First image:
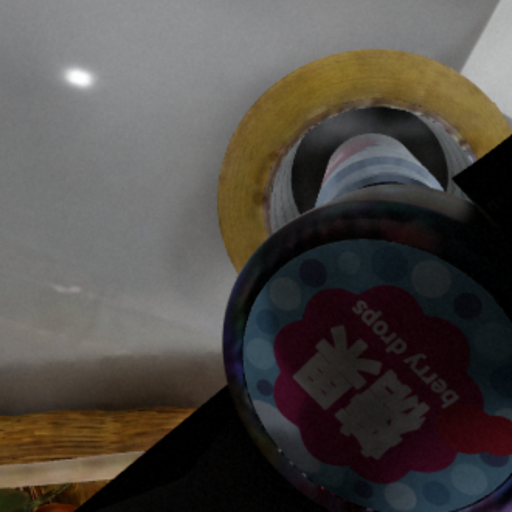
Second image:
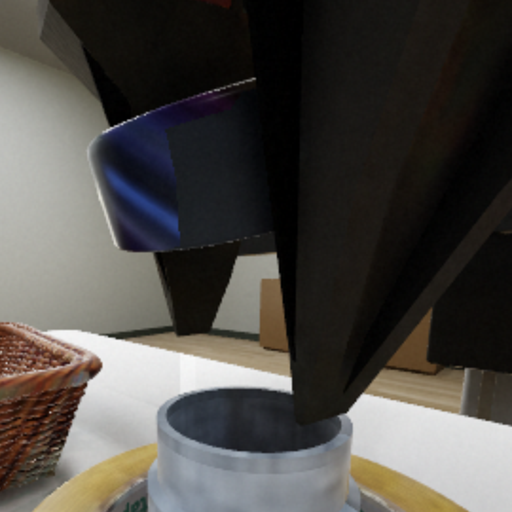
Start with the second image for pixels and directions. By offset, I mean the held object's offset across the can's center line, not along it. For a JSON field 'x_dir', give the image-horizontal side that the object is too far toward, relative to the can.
left

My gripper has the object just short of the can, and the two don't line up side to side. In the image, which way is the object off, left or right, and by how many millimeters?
Left, 2.9 mm

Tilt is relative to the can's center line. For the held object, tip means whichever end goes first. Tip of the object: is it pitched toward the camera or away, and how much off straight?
Away, 18.5°

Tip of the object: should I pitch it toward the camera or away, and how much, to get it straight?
Toward, 18.5°

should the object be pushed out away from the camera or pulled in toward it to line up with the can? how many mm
pushed out away from the camera, 0.8 mm

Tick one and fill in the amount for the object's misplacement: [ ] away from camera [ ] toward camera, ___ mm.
Toward camera, 0.8 mm

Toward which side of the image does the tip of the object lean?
Right
